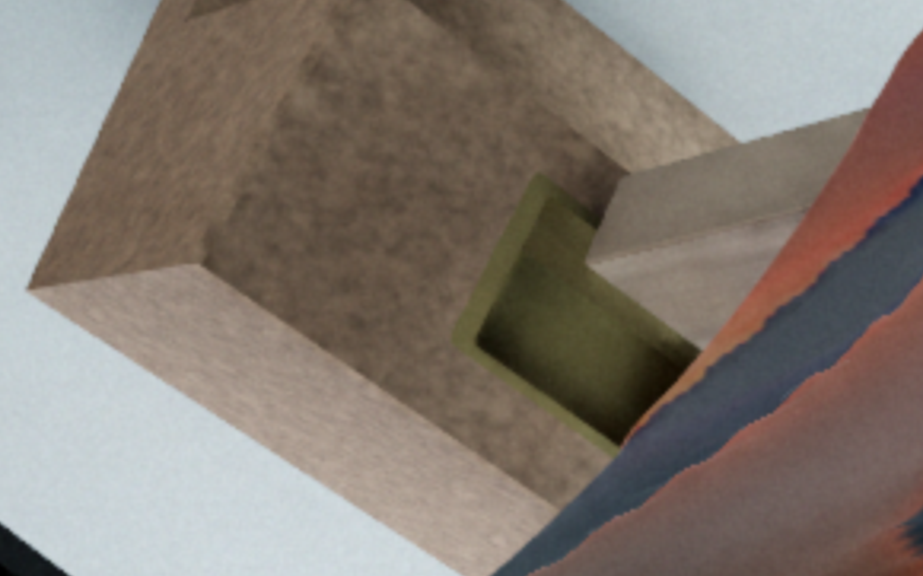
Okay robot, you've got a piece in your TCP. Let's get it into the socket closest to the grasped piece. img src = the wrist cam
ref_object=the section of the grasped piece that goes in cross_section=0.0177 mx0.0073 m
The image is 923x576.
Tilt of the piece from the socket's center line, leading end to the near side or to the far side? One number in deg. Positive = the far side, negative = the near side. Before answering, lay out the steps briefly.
If it were straight, the piece would be seen about 36° from end-on
It's seen about 39° from end-on
Its rear end leans 39 - 36 = 3° to the far side, so its leading end points to the near side
So: -3
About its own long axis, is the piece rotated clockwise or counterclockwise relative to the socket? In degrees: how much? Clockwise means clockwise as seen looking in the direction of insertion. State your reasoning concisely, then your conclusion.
Across its leading end, its midline runs from (673, 332) to (710, 244)
Matched to the socket, that would run from (673, 332) to (710, 244)
So it's rolled about 0°
So: 0°
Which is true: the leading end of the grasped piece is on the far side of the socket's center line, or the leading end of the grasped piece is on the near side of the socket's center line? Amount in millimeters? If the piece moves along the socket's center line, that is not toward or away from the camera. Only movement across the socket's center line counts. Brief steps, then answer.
Leading end at (692, 288), socket at (629, 354)
Gap along the axis ≈ 1.9 mm
Pushed straight in, it lands at (676, 290)
Its miss has a component of 52.5 px to the far side
Scale that way ≈ 11.8 px/mm
Offset = 52.5 / 11.8 = 4.4 mm
So: Far side, 4.4 mm
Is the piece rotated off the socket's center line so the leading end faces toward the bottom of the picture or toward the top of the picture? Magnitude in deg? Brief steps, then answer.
Leading end at (692, 288)
10 mm back along its center line: (785, 267)
If it were straight, that would be at (780, 278)
The difference has a component of 10.5 px toward the top of the picture
At about 15.05 px/mm, that's 10.5 / 15.05 = 0.7 mm
Its rear end leans asin(0.7 / 10) = 4° that way, so its leading end points toward the bottom of the picture
So: Down, 4°
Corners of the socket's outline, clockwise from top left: (548, 194), (775, 364), (708, 510), (472, 343)
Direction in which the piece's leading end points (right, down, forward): [-0.63, 0.17, 0.76]
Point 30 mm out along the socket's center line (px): (912, 332)
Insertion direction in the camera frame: [-0.59, 0.10, 0.80]
